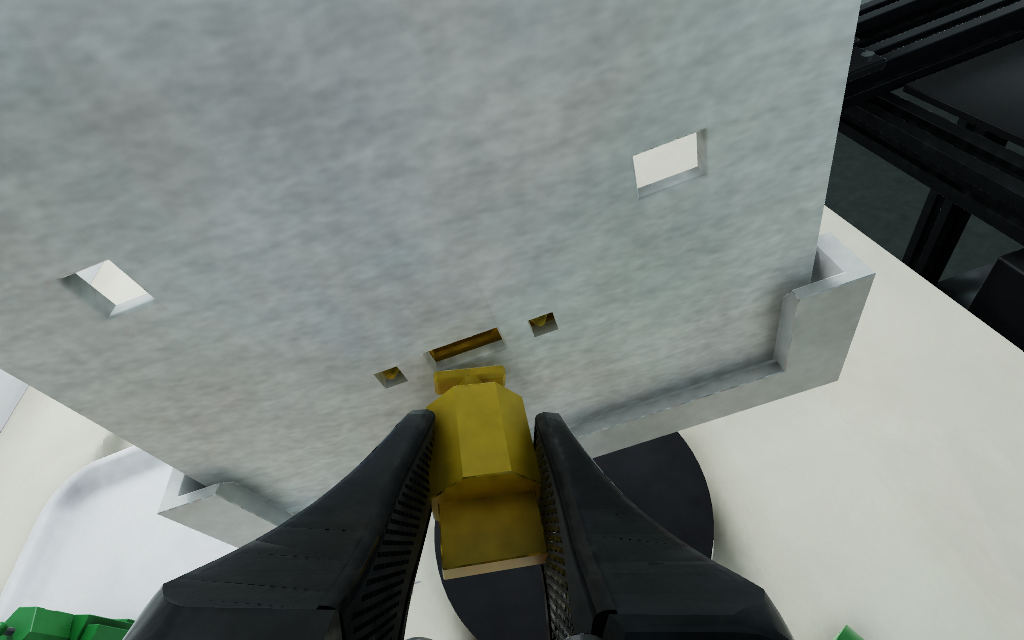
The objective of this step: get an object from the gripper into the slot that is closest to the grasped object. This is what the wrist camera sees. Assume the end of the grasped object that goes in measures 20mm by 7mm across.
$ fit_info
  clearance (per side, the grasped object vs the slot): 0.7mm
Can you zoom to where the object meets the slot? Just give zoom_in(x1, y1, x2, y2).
zoom_in(330, 300, 650, 620)
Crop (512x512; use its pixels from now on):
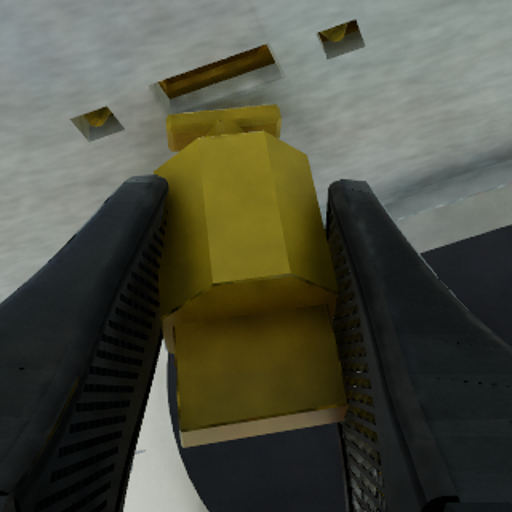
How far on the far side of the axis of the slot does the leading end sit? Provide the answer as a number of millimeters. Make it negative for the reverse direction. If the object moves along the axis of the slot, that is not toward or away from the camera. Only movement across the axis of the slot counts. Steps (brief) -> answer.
Leading end at [222, 118], slot at [217, 82]
Gap along the axis ≈ 2.9 mm
Pushed straight in, it lands at [221, 106]
Its miss has a component of 23.6 px further from the camera
Scale that way ≈ 3.79 px/mm
Offset = 23.6 / 3.79 = 6.2 mm
=> 6.2
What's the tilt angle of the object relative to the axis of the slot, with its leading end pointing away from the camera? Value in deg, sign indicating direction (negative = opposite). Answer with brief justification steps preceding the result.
If it were straight, the object would be seen about 49° from end-on
It's seen about 50° from end-on
Its rear end leans 50 - 49 = 1° further from the camera, so its leading end points nearer to the camera
=> -1
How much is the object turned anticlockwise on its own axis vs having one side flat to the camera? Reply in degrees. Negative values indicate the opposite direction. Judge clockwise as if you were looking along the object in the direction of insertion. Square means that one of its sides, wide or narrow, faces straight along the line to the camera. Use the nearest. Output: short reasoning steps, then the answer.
Across its leading end, its midline runs from [166, 123] to [277, 112]
Square to the camera, that would run from [166, 126] to [277, 110]
So it's rolled about 4° clockwise
=> -4
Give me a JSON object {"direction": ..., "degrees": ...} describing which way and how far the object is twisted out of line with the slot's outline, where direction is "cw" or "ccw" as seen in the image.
{"direction": "cw", "degrees": 20}
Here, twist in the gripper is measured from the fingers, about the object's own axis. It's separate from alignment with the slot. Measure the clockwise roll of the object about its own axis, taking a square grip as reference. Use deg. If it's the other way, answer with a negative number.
0
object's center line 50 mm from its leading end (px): [262, 406]
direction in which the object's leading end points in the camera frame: [-0.17, -0.68, 0.71]
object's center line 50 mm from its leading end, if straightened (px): [260, 404]
